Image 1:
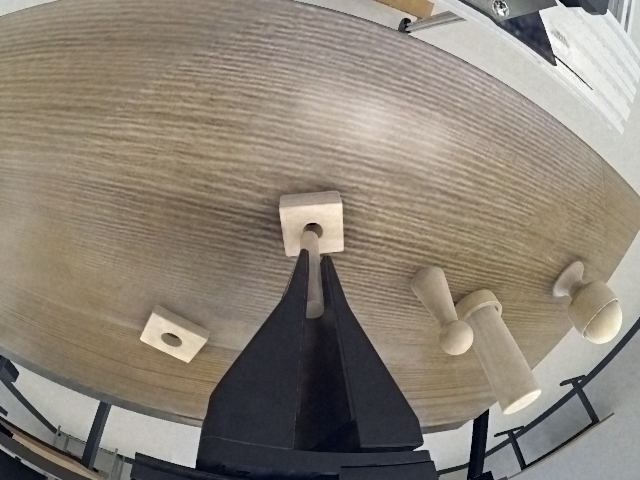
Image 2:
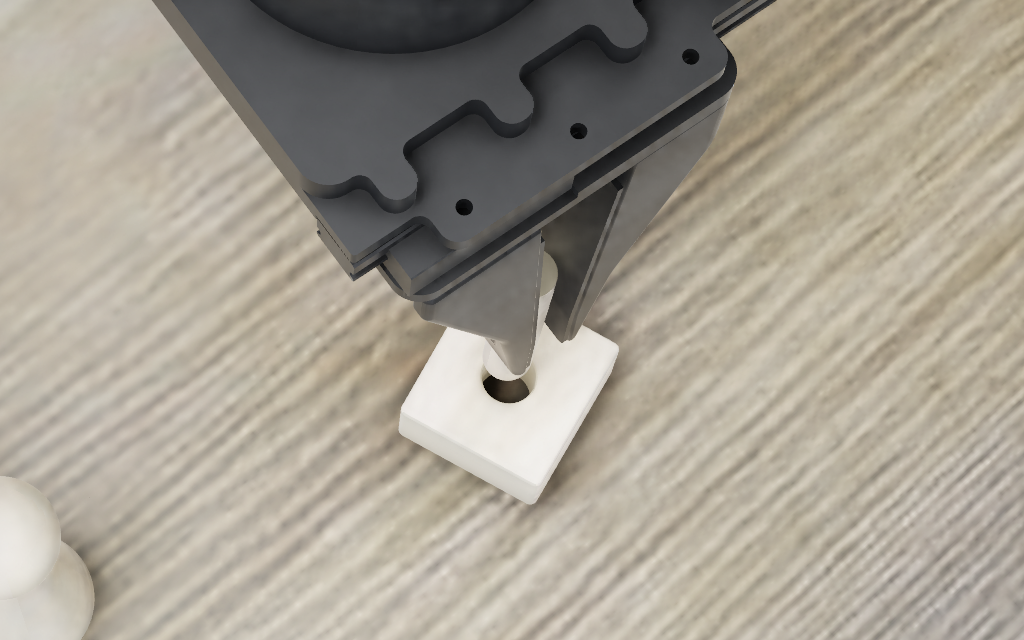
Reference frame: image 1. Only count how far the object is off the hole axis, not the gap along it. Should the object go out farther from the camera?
No

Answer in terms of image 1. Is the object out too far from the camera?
Yes

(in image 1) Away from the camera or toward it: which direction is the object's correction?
Toward the camera.

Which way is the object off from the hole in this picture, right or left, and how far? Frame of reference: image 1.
Left, 2 mm

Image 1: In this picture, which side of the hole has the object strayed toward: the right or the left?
It has strayed toward the left.

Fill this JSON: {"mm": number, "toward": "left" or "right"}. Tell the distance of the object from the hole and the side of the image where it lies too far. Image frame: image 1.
{"mm": 2, "toward": "left"}
